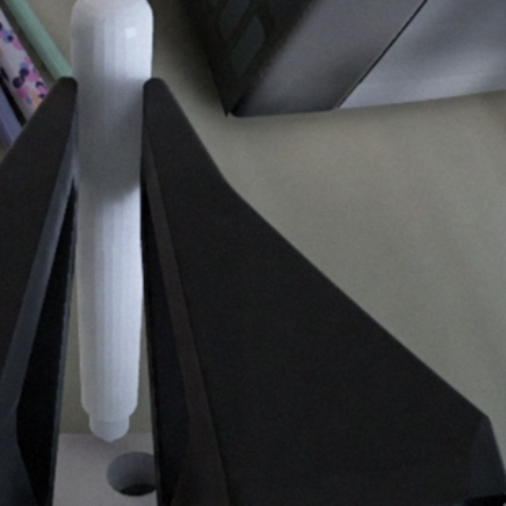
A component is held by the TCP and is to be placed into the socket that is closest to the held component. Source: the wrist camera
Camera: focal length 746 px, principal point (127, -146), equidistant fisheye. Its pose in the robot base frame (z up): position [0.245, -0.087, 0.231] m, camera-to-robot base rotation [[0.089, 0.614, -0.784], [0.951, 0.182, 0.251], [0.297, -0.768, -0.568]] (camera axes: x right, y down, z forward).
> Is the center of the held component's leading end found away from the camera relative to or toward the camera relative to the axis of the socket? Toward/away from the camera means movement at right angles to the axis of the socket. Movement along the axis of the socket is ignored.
away
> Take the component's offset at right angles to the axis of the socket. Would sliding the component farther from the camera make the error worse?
Yes
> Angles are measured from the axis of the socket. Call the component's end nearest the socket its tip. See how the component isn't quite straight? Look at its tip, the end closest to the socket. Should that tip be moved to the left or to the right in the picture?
Right
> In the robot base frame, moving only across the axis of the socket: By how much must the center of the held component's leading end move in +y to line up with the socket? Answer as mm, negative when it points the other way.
+3.5
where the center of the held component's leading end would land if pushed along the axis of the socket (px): (109, 442)
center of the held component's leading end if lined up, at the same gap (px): (135, 470)
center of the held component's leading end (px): (109, 439)
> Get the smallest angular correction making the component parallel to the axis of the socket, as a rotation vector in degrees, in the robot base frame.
[4, -6, 0]
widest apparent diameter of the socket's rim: 61 px
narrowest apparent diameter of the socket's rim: 45 px
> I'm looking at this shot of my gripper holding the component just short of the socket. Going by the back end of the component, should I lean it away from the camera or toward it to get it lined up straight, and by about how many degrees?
Away from the camera, 6°
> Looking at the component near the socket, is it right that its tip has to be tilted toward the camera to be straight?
Yes
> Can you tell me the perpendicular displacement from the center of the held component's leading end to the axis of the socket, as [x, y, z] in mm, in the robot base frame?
[8.8, 3.5, 6.4]
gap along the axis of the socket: 1.4 mm
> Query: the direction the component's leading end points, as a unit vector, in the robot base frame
[0.40, 0.22, -0.89]
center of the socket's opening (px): (136, 473)
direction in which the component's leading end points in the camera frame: [-0.02, 0.97, 0.25]
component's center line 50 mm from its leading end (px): (109, 311)
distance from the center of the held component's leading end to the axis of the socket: 11.4 mm
